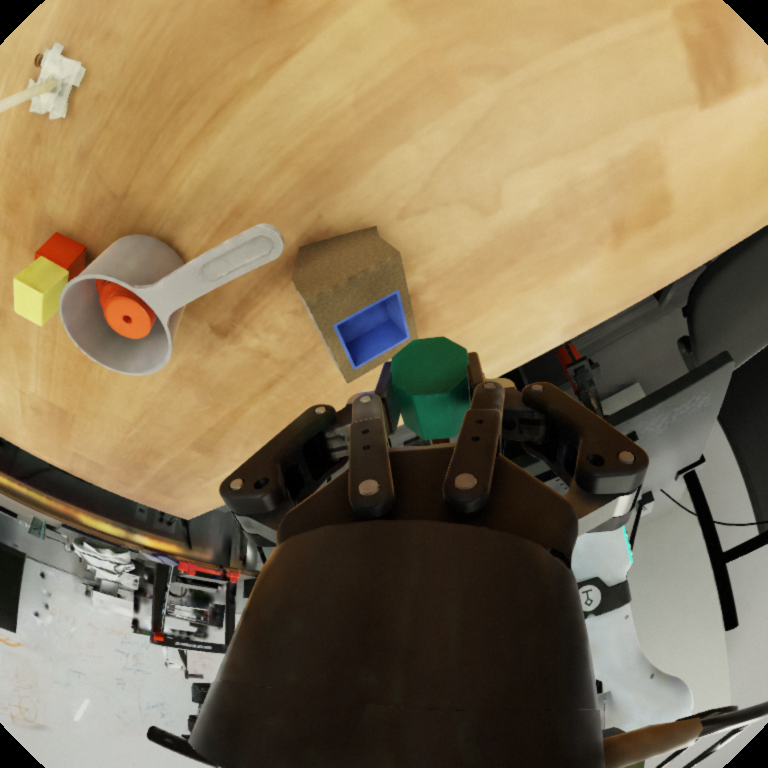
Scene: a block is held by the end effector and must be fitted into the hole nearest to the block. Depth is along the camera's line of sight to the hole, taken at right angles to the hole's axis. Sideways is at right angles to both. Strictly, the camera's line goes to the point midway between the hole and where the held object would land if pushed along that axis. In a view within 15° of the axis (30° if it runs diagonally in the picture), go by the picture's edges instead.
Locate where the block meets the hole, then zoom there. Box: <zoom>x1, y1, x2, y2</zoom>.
<zoom>300, 230, 520, 450</zoom>
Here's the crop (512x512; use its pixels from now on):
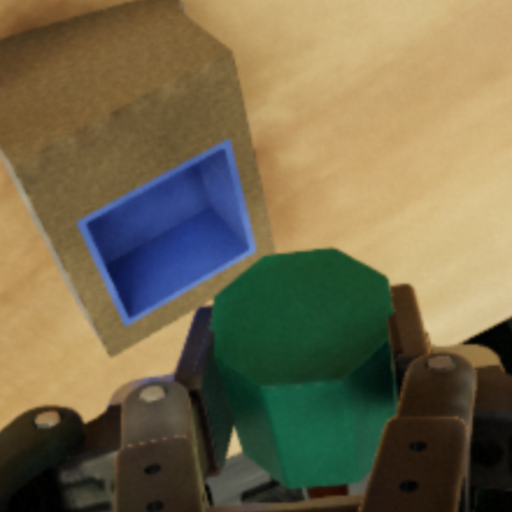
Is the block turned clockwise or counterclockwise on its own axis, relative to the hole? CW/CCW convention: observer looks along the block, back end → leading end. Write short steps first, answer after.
Across its leading end, its midline runs from (225, 355) to (281, 308)
Matched to the hole, that would run from (225, 356) to (280, 306)
So it's rolled about 3° clockwise
=> clockwise
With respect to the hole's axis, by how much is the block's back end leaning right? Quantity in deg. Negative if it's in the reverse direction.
15
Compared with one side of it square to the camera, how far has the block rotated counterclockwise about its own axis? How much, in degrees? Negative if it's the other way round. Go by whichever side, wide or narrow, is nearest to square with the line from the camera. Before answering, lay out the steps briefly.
Across its leading end, its midline runs from (225, 355) to (281, 308)
Square to the camera, that would run from (232, 364) to (275, 298)
So it's rolled about 27° clockwise
=> -27
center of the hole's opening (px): (174, 237)
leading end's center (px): (253, 331)
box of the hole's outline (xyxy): [85, 147, 249, 319]
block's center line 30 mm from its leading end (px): (350, 394)
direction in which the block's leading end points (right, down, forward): [-0.64, -0.47, 0.61]
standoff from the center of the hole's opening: 37.8 mm
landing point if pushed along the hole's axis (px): (177, 238)
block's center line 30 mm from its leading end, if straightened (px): (326, 422)
